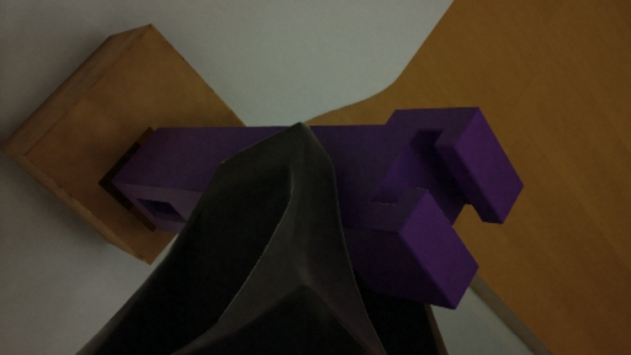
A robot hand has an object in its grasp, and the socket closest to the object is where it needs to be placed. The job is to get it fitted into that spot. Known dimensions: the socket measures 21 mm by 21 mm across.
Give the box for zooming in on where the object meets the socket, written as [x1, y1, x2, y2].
[60, 80, 260, 280]
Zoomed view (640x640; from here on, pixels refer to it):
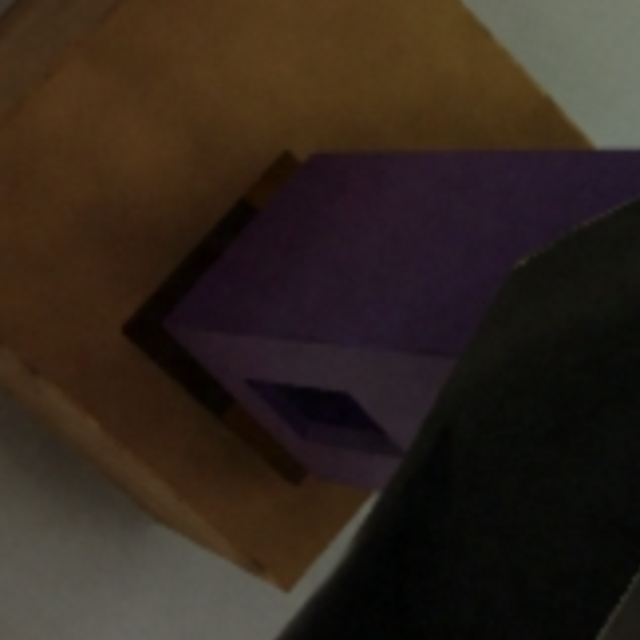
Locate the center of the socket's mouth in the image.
(291, 319)
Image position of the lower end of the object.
(304, 315)
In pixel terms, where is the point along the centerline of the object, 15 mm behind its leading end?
(396, 324)
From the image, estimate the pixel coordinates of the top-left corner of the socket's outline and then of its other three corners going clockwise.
(286, 147), (450, 310), (295, 489), (118, 330)
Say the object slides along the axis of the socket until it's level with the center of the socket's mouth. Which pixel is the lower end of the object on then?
(295, 313)
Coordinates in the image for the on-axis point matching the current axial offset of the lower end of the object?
(300, 322)
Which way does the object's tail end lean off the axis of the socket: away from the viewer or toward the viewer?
away
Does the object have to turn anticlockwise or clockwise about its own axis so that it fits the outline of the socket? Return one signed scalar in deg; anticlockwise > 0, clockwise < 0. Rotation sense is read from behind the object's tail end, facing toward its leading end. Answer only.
+2
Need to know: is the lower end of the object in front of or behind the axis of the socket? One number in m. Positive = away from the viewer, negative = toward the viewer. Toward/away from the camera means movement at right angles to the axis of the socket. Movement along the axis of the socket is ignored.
+0.0002
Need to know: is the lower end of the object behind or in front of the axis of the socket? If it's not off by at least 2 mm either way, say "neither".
neither
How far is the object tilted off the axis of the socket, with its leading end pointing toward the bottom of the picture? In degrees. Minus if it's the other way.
+4
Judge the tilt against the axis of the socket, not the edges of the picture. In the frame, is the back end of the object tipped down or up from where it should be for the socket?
up
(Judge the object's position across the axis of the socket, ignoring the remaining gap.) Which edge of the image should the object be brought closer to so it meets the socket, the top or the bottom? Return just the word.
bottom
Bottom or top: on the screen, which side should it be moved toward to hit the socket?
bottom
